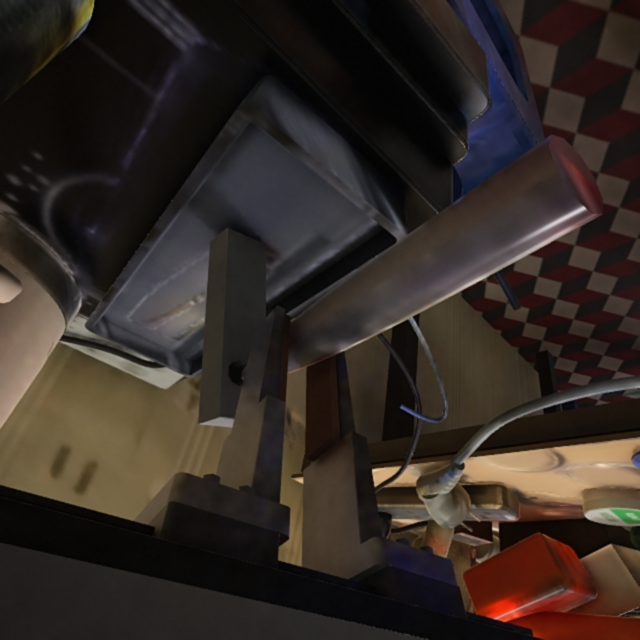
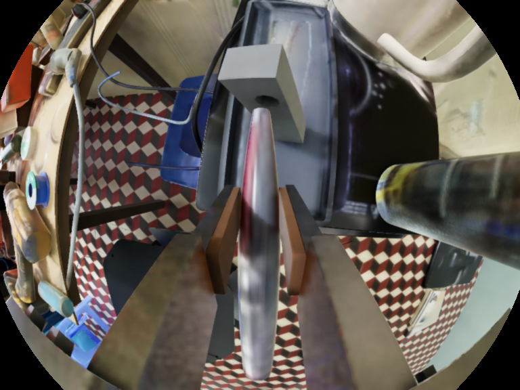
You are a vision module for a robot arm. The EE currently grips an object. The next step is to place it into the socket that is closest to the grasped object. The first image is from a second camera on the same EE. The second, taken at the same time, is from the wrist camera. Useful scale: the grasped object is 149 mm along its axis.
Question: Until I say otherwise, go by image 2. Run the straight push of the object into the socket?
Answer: Not yet. Swing the object's tail end 9 deg left and 3 deg to the far side, pivoting on its leading end. Move the object 2 mm right and 3 mm to the far side. Then push it straight in.
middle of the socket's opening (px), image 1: [239, 372]
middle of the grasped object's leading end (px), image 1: [249, 375]
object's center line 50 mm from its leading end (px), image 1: [308, 339]
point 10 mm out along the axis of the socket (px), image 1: [252, 367]
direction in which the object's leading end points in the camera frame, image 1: [-0.55, 0.36, 0.75]
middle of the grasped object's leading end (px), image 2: [261, 111]
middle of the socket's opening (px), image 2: [267, 101]
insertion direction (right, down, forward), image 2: [0.18, -0.98, -0.06]
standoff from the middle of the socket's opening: 7 mm
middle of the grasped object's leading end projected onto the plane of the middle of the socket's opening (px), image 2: [263, 98]
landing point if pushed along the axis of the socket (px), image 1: [240, 379]
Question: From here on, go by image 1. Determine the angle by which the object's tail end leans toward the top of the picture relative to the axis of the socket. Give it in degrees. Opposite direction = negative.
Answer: 5
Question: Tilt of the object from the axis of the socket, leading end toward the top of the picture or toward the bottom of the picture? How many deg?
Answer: down, 5 deg
